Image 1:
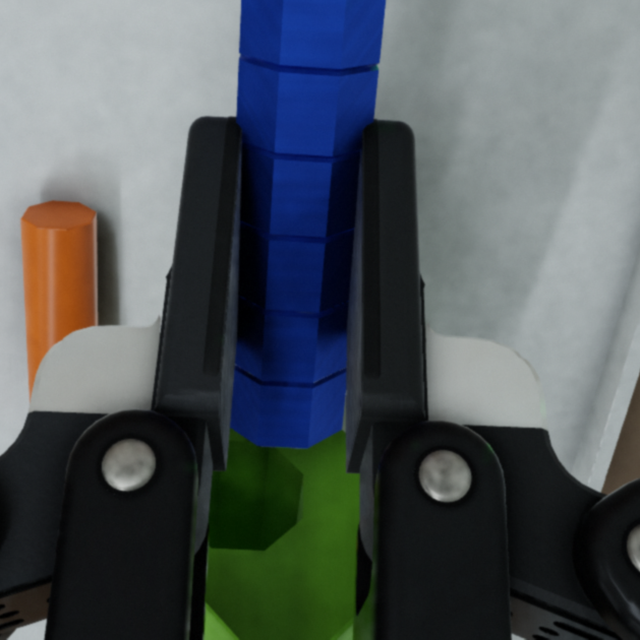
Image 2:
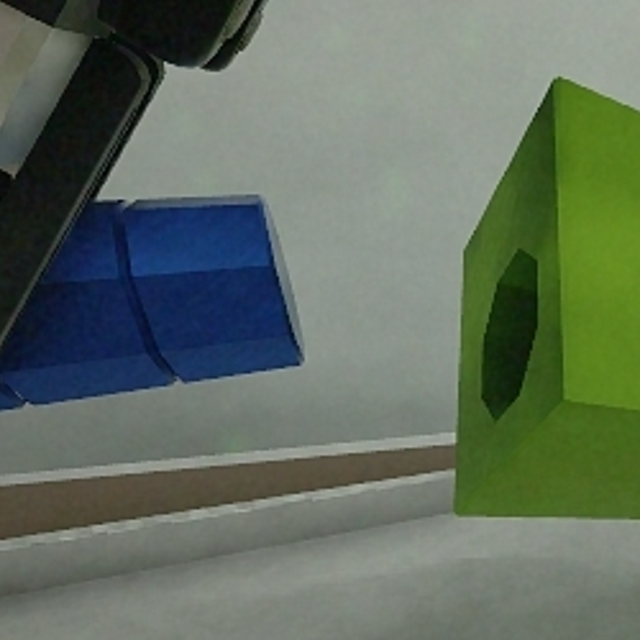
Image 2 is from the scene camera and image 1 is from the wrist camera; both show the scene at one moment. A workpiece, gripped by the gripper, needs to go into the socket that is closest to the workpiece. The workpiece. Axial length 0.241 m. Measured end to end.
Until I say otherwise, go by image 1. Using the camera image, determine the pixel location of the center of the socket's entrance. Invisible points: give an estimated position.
(242, 492)

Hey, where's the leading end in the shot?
(283, 415)

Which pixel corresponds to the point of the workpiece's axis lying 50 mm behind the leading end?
(309, 55)

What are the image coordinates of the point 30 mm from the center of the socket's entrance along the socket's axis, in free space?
(249, 370)

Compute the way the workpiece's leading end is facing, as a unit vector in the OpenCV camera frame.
[-0.07, 0.91, 0.40]

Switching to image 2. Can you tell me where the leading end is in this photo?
(285, 280)

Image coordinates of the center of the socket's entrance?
(507, 333)

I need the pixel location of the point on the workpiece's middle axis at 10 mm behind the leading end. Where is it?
(155, 292)

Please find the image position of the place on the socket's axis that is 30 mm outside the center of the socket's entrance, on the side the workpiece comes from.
(152, 269)

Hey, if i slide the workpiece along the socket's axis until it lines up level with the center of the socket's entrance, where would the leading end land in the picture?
(497, 321)

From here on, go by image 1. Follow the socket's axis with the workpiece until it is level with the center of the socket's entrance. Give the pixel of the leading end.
(274, 495)

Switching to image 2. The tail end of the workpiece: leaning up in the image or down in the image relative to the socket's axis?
Down

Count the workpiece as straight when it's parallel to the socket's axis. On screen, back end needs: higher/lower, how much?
Higher, 20°

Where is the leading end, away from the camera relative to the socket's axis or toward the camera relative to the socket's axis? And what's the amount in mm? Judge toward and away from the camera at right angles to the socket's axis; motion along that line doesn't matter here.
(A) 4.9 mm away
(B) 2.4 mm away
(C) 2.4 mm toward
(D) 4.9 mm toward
A

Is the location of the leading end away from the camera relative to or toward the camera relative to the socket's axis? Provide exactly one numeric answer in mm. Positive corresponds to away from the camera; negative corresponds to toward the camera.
4.9

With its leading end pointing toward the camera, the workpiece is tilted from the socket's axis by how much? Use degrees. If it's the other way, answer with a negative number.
4

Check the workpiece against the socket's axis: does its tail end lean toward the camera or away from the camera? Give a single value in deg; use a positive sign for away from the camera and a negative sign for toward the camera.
4

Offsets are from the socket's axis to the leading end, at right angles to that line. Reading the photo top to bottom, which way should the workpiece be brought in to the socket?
Toward the bottom

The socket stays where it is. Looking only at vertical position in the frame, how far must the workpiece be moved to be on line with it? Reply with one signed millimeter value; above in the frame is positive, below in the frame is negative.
-1.2 mm
